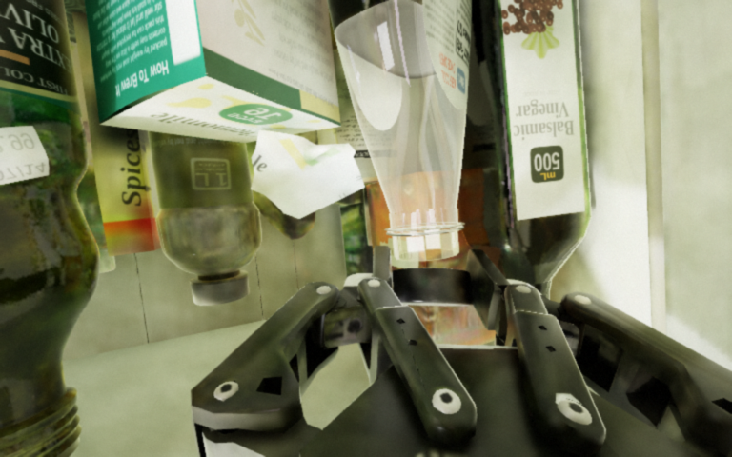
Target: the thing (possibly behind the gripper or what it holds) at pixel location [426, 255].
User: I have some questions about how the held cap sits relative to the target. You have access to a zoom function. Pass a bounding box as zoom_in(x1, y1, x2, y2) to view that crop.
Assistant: zoom_in(360, 210, 490, 340)
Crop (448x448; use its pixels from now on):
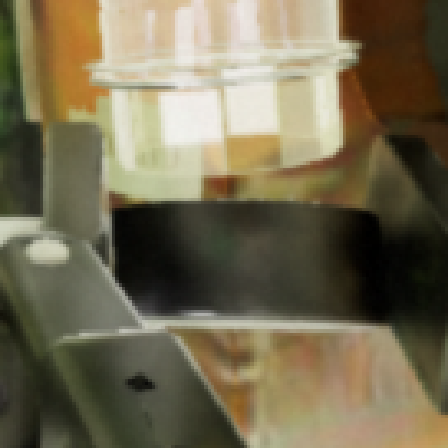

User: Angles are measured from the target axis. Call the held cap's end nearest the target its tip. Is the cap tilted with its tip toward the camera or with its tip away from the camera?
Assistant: It's tilted 20° with its tip away from the camera.

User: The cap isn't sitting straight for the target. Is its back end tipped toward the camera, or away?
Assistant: Toward

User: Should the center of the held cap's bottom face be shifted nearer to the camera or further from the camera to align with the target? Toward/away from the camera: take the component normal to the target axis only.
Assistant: Further

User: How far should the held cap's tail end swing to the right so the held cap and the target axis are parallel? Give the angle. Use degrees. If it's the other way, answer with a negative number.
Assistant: 3

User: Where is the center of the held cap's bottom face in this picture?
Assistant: (237, 215)

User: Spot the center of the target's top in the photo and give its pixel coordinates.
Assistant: (227, 154)

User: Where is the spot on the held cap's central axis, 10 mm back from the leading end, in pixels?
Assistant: (239, 287)

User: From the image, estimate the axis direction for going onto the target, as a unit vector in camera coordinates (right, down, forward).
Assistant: [-0.09, -0.99, -0.08]

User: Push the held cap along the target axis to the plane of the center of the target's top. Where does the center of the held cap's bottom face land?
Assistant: (234, 168)

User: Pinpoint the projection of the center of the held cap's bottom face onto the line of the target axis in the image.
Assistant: (231, 198)

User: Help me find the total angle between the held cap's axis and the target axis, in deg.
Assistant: 20°
